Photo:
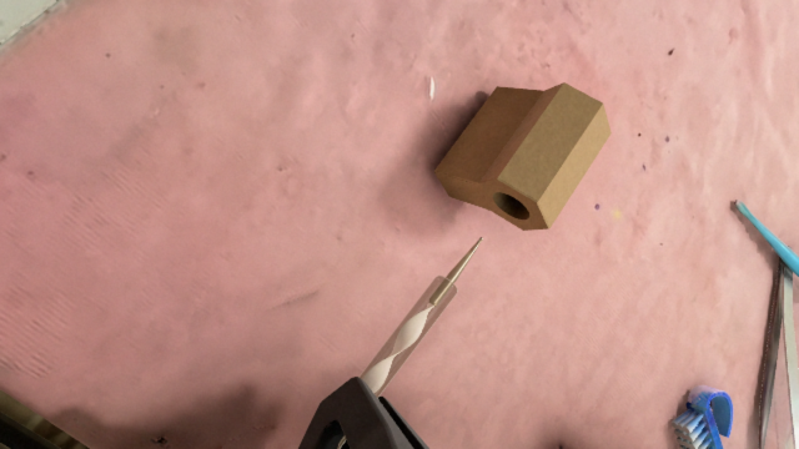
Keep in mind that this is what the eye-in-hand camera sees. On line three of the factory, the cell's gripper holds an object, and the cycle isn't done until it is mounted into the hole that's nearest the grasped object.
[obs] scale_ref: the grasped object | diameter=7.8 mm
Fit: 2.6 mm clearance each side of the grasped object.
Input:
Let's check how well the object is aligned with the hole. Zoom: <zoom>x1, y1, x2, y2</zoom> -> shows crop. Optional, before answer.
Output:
<zoom>400, 140, 570, 310</zoom>
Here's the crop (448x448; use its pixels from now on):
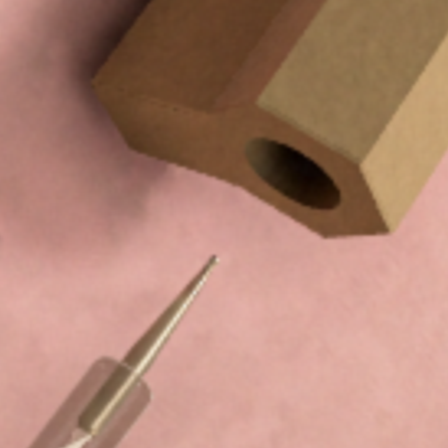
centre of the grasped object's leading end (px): (217, 257)
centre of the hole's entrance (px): (291, 174)
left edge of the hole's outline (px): (245, 143)
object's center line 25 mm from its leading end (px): (82, 433)
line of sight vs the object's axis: 75.1°
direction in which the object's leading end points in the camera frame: [0.61, -0.77, 0.19]
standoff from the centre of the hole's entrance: 15 mm
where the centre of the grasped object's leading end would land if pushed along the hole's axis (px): (286, 154)
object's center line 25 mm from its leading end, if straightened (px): (94, 437)

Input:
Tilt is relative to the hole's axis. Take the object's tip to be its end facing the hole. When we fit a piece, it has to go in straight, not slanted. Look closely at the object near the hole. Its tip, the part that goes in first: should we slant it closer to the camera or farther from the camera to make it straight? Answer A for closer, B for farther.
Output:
B

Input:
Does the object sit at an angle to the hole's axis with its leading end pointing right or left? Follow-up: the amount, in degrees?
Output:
right, 2.9°

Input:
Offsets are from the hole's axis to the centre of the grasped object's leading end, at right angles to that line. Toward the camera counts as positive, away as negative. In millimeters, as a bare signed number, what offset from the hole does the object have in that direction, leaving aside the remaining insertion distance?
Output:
4

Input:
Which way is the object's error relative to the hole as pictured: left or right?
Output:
Left

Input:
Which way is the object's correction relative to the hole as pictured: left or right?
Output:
Right
